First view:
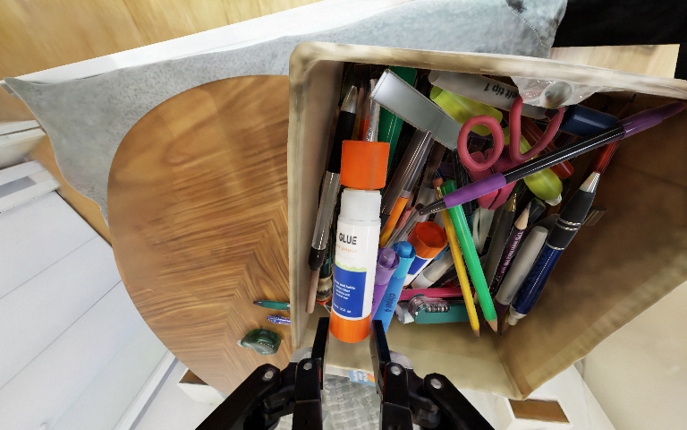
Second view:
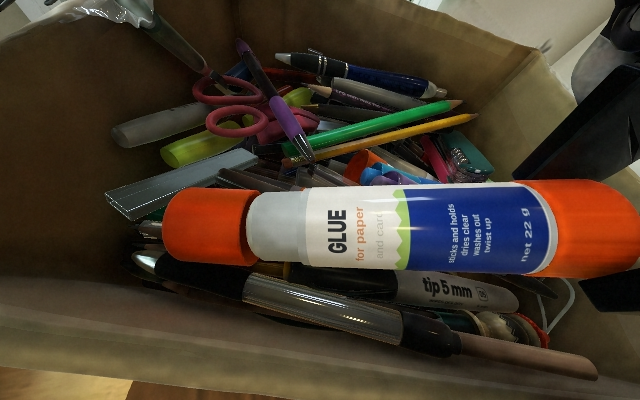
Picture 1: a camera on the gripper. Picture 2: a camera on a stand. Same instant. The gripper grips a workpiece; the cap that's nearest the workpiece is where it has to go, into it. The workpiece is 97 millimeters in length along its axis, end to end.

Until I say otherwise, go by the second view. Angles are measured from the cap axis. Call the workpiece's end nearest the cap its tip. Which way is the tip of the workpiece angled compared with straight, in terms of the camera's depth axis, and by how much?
Away from the camera, 7°
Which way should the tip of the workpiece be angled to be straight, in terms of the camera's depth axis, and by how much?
Toward the camera, 7°
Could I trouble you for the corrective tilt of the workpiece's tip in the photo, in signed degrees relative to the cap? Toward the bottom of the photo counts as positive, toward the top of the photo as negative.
-3°
